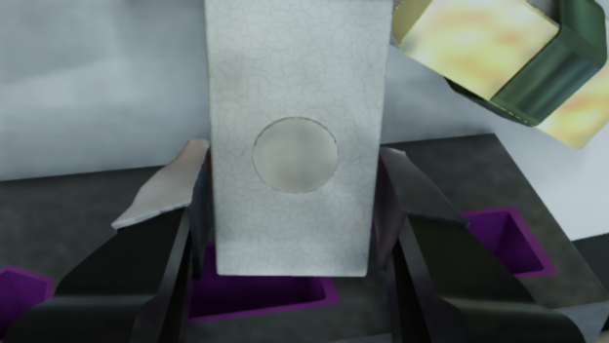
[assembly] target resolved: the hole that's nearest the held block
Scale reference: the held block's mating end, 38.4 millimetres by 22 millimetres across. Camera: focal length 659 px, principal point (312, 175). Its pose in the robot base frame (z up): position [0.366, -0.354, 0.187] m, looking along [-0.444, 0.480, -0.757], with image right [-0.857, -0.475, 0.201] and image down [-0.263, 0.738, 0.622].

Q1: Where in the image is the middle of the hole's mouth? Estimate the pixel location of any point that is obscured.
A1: (243, 274)
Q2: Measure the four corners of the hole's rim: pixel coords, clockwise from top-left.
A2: (165, 251), (308, 234), (326, 299), (168, 321)
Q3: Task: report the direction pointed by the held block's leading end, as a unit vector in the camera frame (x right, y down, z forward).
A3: [-0.04, 0.86, 0.50]
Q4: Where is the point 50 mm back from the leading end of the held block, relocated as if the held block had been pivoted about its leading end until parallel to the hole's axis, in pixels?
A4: (293, 92)
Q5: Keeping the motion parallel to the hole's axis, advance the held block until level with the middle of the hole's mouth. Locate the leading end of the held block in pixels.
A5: (291, 275)
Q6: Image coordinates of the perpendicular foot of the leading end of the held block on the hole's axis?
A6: (242, 250)
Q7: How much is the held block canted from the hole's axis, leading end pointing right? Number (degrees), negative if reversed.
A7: -1
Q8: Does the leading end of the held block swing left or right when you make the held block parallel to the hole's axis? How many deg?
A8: right, 1°
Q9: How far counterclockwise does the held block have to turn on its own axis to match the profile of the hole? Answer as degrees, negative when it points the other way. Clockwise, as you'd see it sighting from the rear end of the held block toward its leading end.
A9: 10
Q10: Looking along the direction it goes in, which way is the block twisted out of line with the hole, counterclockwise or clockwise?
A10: It's twisted 10° clockwise out of line.
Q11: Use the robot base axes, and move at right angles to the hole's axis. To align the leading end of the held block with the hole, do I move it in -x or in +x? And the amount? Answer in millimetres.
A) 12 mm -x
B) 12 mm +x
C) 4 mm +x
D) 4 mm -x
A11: B
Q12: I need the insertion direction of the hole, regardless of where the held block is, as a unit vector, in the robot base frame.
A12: [-0.46, 0.89, 0.00]
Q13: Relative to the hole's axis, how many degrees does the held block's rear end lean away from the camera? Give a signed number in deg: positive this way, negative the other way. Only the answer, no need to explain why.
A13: 9
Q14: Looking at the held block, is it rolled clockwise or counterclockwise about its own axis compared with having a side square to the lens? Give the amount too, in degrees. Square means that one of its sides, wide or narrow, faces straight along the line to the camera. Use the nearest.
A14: counterclockwise, 1°
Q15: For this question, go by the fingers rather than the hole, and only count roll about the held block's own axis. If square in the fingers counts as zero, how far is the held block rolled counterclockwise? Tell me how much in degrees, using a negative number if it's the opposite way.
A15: -1
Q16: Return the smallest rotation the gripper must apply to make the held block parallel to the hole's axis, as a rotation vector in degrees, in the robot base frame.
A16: [-8, -4, 2]
